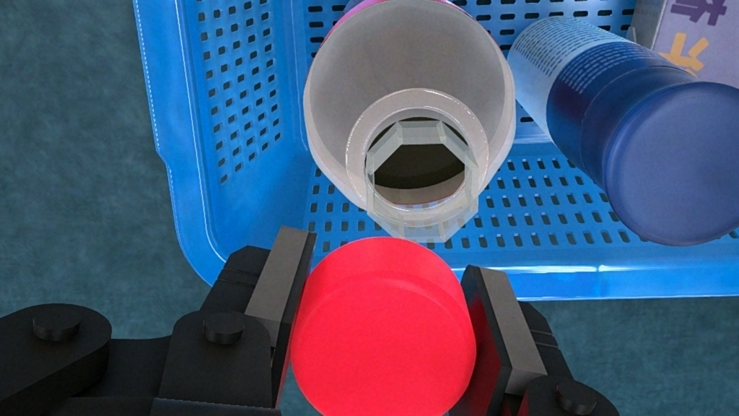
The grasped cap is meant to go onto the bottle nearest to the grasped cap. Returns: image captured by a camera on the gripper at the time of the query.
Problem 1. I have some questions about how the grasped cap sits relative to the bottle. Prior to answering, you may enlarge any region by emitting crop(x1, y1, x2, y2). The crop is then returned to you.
crop(230, 26, 620, 416)
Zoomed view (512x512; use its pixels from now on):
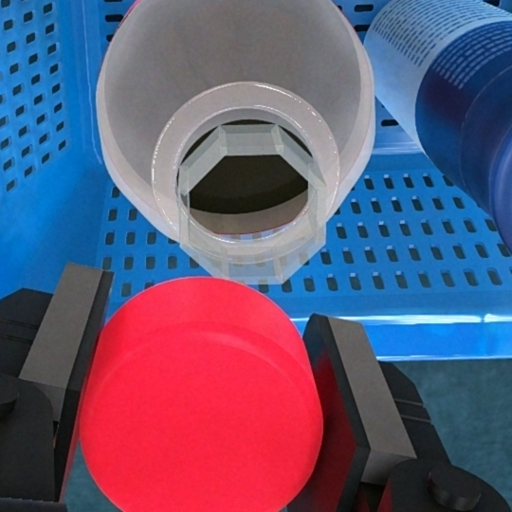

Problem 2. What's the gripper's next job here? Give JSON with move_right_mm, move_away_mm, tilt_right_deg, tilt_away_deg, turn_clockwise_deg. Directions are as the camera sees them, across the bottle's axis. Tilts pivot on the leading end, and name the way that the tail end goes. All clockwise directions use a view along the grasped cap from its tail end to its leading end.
{"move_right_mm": 9.2, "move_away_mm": -13.7, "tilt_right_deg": -1, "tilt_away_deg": 0, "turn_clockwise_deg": 0}

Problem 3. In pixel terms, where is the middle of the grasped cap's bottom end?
[199, 372]

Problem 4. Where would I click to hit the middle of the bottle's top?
[252, 217]

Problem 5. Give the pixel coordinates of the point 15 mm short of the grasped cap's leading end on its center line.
[201, 432]

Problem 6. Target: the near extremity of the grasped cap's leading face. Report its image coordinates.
[190, 273]

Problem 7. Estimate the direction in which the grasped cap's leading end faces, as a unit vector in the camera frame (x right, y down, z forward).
[0.00, -0.35, 0.94]

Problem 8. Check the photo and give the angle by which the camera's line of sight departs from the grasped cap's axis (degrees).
28.6 degrees

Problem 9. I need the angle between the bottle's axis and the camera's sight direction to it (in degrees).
19.9 degrees

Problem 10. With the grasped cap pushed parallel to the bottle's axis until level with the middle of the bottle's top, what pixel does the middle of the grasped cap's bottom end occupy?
[199, 302]

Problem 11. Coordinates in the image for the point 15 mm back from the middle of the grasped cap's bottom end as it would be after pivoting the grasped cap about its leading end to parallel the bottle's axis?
[199, 433]
